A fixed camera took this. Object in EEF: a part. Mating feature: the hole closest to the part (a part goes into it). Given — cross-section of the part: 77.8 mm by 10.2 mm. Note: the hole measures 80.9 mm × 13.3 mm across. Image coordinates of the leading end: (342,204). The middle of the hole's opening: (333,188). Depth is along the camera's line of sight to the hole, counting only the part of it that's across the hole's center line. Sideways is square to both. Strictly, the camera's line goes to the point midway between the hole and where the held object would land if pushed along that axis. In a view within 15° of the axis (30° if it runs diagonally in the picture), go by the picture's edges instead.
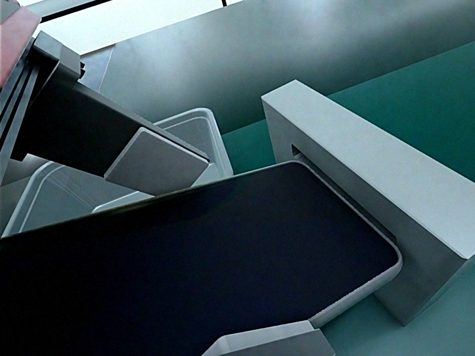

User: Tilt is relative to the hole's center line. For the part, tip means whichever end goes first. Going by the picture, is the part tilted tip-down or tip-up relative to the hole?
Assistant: tip-down

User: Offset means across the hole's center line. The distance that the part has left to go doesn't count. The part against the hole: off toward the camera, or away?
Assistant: toward the camera

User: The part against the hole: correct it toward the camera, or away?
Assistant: away

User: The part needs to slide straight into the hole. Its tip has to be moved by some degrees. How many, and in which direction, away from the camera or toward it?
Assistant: 18 degrees, toward the camera.

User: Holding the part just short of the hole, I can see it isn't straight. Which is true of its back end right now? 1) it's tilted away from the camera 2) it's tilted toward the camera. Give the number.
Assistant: 2
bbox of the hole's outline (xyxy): [290, 142, 398, 252]
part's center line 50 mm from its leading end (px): (259,237)
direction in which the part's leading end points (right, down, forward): [0.87, -0.22, 0.44]
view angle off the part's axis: 49°
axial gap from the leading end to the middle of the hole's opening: 3 mm
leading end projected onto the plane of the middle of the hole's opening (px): (347,201)
